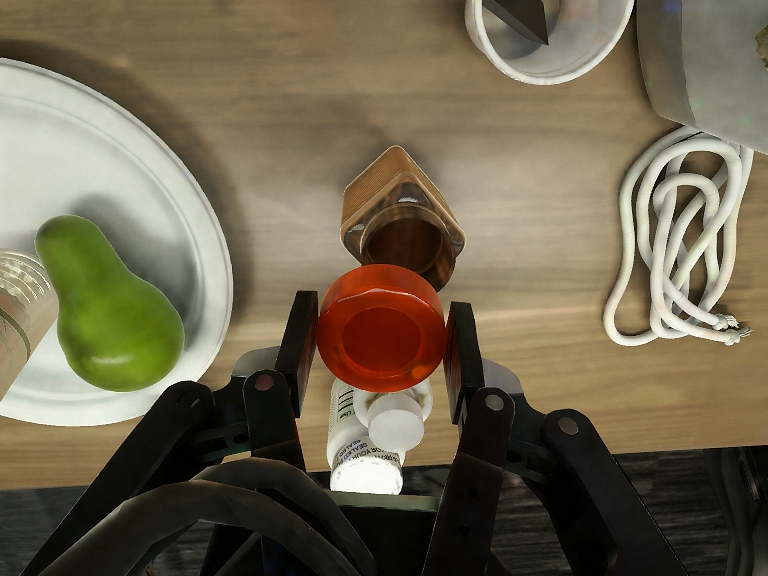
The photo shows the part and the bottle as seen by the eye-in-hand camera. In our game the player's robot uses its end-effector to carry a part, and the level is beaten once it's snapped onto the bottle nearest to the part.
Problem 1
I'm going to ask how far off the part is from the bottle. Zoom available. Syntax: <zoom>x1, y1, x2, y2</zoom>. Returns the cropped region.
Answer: <zoom>240, 170, 520, 450</zoom>
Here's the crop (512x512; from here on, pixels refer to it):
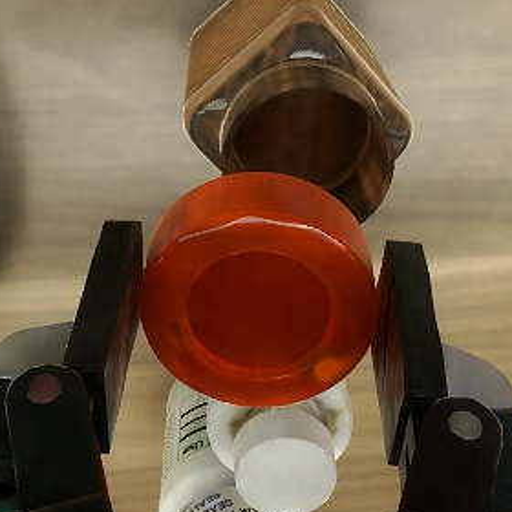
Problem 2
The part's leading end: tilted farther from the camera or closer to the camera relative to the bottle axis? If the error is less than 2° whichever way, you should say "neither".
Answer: closer
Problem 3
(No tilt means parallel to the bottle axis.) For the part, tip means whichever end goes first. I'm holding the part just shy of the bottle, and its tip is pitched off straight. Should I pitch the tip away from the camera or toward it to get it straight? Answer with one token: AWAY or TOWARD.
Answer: AWAY
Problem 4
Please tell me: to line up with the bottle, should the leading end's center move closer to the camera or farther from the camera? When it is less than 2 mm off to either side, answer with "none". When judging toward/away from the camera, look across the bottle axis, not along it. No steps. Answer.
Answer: closer
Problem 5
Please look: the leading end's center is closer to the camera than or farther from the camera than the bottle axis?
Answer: farther
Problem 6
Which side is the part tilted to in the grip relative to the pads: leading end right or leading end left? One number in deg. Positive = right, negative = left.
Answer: 0
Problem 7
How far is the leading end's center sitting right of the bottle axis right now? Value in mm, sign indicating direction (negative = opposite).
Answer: -13.1
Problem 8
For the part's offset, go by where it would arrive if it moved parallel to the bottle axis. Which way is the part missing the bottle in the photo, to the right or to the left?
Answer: It's missing it to the left.
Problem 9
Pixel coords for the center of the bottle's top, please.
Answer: (308, 165)
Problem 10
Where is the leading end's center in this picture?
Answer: (259, 272)
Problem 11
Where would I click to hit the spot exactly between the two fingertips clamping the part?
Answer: (261, 258)
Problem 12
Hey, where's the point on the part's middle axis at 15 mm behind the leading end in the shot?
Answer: (258, 317)
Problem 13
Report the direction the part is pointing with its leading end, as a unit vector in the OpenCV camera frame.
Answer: [0.01, -0.48, 0.87]
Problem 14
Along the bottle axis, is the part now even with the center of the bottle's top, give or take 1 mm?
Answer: no
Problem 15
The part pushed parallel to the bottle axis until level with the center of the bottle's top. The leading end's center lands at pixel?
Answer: (255, 221)
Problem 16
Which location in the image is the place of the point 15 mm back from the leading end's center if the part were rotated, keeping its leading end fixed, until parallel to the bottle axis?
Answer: (263, 312)
